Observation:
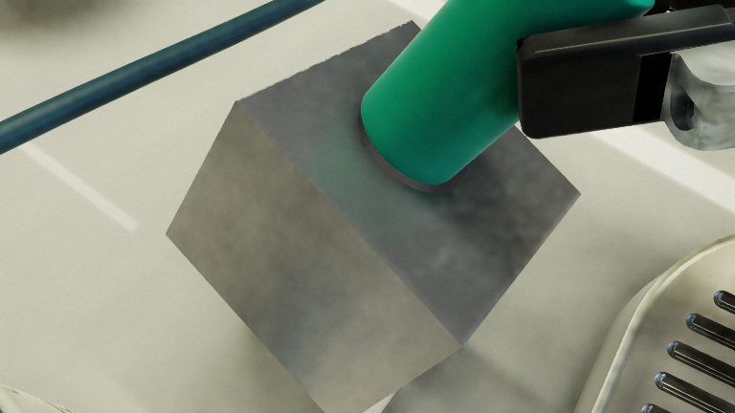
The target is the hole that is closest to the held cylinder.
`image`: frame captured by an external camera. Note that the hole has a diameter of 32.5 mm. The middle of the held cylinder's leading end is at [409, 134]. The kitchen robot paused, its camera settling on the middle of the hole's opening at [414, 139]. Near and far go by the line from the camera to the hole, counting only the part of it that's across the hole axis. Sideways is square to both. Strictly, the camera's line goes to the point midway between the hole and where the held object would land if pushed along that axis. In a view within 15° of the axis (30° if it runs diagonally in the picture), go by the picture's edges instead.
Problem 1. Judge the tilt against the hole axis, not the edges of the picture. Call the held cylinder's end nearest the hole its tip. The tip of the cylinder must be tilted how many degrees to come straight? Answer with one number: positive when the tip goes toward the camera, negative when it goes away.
-2°
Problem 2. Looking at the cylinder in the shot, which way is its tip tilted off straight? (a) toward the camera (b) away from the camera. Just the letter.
a
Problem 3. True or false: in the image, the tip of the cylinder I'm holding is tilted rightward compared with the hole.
False
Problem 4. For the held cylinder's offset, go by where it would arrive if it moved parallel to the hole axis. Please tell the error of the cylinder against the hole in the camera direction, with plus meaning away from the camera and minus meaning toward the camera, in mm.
-2 mm
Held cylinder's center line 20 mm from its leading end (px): [460, 84]
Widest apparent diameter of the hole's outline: 128 px
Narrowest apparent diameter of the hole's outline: 78 px
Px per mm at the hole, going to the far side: 2.4
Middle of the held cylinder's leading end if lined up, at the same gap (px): [417, 136]
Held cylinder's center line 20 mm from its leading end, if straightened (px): [455, 81]
